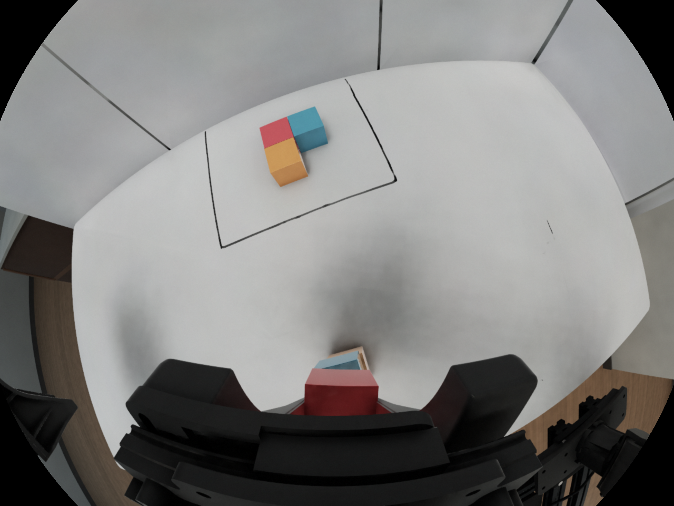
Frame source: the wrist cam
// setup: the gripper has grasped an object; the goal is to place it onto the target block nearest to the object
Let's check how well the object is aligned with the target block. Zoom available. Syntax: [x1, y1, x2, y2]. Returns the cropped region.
[280, 330, 410, 460]
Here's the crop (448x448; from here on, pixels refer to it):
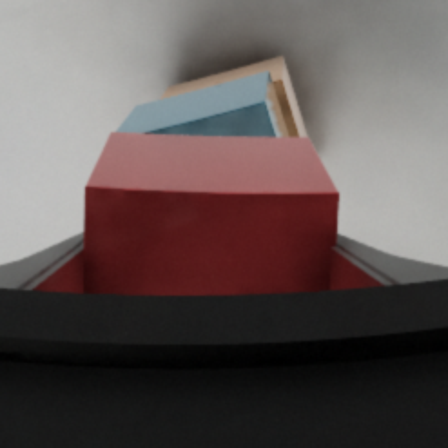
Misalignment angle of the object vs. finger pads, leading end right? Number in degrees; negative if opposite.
0
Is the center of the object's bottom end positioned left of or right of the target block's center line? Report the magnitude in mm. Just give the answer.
Right, 1.4 mm
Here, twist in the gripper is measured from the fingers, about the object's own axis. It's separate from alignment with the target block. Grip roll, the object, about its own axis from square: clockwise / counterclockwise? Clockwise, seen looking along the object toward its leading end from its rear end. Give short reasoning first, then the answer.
Across its leading end, its midline runs from (108, 221) to (304, 227)
Square in the fingers, that would run from (108, 225) to (304, 223)
So it's rolled about 2° clockwise
Answer: Clockwise
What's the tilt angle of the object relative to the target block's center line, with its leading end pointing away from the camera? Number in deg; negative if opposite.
3
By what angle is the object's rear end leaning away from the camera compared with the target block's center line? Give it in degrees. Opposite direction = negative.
-3
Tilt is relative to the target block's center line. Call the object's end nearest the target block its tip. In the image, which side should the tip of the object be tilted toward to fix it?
Right
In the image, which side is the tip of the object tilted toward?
Left
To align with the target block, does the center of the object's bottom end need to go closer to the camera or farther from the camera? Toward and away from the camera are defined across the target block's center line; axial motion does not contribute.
Farther
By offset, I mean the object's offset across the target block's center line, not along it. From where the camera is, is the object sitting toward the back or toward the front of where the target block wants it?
front
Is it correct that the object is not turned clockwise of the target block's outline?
No
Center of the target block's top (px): (208, 196)
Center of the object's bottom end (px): (206, 226)
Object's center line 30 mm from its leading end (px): (207, 282)
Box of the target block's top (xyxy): [105, 100, 311, 283]
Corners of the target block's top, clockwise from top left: (105, 140), (265, 100), (311, 246), (153, 283)
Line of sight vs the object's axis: 20°
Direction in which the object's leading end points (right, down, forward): [0.01, 0.23, 0.97]
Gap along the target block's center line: 34.4 mm
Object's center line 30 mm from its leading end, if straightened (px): (189, 287)
